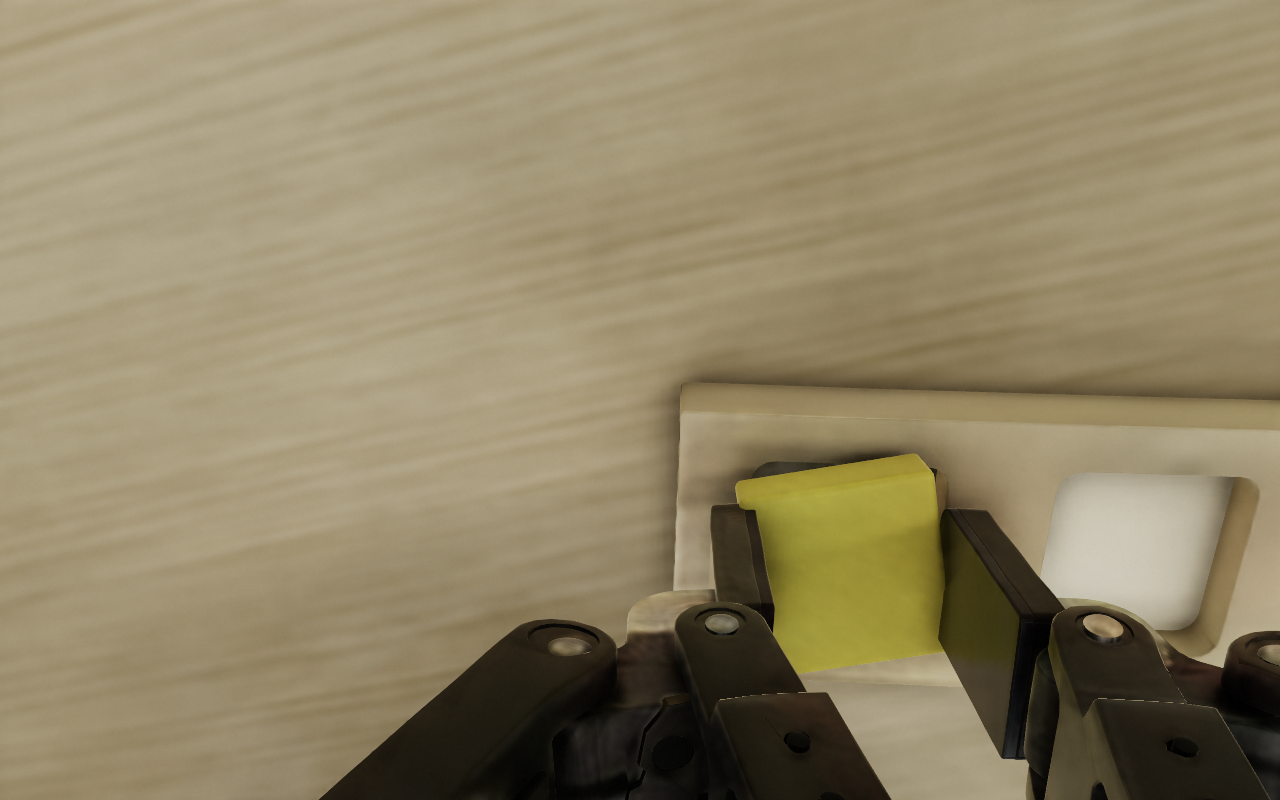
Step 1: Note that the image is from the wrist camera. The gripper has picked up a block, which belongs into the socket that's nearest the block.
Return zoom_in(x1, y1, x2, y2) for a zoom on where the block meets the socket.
zoom_in(650, 350, 1010, 710)
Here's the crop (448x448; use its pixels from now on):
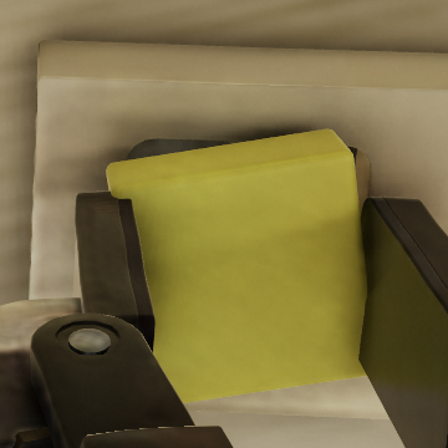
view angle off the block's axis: 24°

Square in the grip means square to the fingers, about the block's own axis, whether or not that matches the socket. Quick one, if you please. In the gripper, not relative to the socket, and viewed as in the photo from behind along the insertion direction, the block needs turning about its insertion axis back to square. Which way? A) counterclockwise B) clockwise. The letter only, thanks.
B

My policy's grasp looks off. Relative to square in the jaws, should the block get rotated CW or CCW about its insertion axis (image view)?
CW
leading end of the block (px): (232, 252)
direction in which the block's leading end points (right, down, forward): [0.01, -0.24, 0.97]
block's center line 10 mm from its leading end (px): (246, 282)

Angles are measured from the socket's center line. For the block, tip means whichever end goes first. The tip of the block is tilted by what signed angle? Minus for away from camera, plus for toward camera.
-8°

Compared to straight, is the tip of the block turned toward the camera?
No

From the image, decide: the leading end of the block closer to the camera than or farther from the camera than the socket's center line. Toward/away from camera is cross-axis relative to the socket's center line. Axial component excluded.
closer

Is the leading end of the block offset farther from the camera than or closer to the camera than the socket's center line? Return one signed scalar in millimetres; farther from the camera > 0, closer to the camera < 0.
-5
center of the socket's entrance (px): (238, 258)
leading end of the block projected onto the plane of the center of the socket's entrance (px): (227, 229)

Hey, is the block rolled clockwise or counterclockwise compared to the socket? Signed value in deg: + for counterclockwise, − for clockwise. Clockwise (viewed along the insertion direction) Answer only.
11

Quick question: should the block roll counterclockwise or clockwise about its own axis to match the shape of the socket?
clockwise

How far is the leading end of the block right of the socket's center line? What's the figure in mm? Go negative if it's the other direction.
-1
